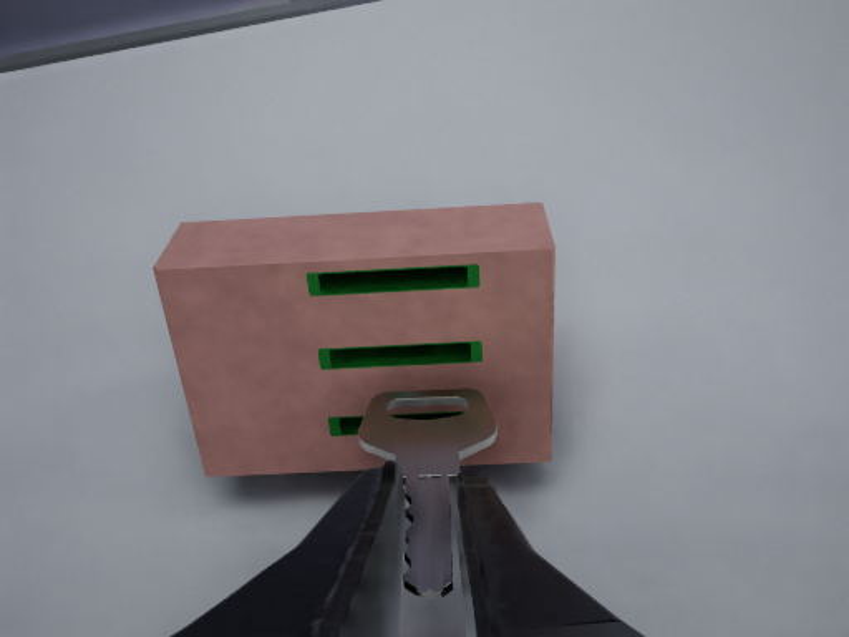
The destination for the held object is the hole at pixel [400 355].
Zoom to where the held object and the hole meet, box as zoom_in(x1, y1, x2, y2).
zoom_in(250, 237, 650, 637)
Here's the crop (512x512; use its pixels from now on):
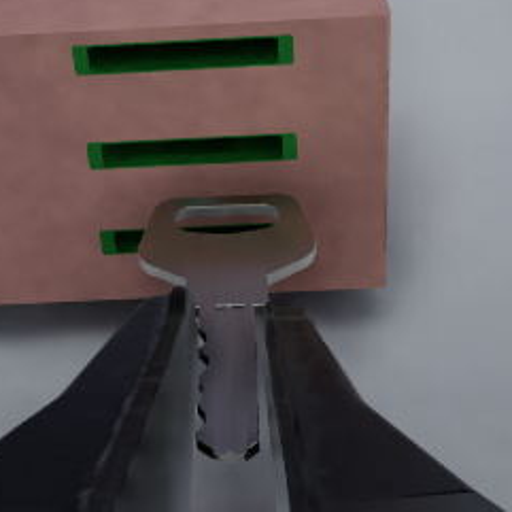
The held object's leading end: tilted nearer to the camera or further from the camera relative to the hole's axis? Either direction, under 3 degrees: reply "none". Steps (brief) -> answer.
If it were straight, the held object would be seen about 36° from end-on
It's seen about 35° from end-on
Its tail end leans 36 - 35 = 1° nearer to the camera, so its leading end points further from the camera
=> none
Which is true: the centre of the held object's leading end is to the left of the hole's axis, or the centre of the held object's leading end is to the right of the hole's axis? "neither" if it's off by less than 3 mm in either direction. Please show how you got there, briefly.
Leading end at (226, 200), hole at (192, 151)
Gap along the axis ≈ 5.0 mm
Pushed straight in, it lands at (226, 181)
Its miss has a component of 35.6 px to the right
Scale that way ≈ 6.44 px/mm
Offset = 35.6 / 6.44 = 5.5 mm
=> right
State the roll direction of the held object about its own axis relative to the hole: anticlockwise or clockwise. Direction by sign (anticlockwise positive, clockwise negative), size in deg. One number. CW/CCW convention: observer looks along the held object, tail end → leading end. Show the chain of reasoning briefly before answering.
Across its leading end, its midline runs from (159, 203) to (294, 197)
Matched to the hole, that would run from (159, 203) to (294, 196)
So it's rolled about 1° clockwise
=> -1
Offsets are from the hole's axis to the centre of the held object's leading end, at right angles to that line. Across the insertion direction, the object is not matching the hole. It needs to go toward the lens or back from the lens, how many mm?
Toward the lens, 5.4 mm.
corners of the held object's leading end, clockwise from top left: (158, 198), (294, 192), (294, 202), (159, 208)
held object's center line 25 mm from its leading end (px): (226, 309)
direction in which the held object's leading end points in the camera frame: [0.00, -0.50, 0.86]
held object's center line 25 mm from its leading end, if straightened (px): (226, 310)
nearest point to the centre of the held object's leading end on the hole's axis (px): (191, 169)
